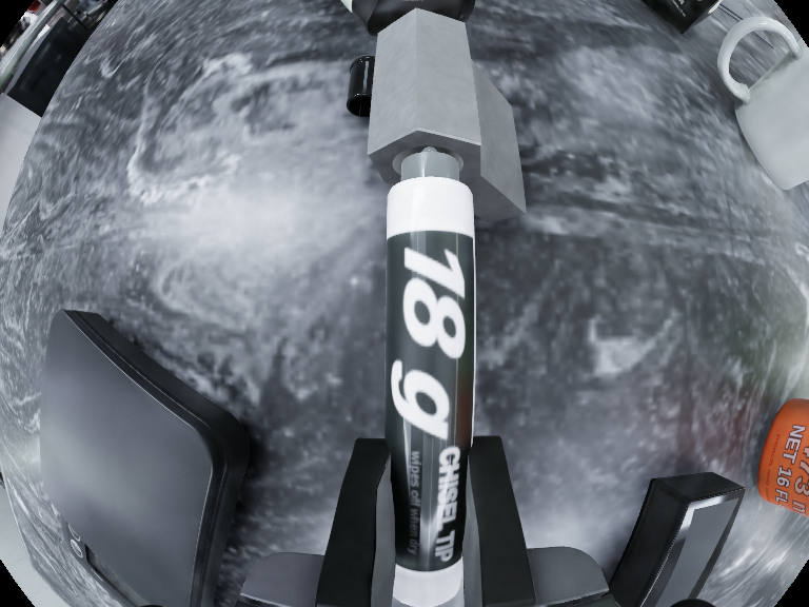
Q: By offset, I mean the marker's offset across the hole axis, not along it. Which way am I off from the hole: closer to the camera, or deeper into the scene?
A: Closer to the camera.
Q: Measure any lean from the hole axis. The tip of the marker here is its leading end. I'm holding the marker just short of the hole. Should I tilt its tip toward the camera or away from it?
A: Away from the camera.
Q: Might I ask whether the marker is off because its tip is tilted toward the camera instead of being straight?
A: Yes
